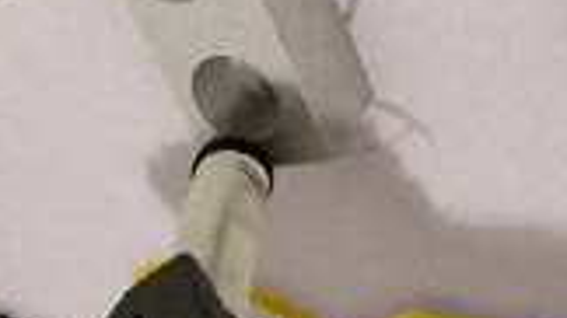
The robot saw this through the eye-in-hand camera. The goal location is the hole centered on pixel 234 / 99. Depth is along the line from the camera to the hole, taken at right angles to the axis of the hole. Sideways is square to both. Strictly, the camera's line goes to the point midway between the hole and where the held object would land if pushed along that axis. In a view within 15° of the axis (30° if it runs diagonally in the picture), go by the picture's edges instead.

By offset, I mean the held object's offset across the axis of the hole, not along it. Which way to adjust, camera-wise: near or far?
Near.

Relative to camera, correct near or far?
Near

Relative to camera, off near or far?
Far

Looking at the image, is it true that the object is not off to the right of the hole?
No

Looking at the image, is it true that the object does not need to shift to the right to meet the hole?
Yes

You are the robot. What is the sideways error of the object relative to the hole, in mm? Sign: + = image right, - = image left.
+9.8 mm

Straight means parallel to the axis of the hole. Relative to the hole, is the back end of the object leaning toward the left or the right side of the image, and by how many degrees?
Toward the right side, 15 degrees

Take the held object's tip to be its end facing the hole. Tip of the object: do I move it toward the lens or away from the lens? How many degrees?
Toward the lens, 14°
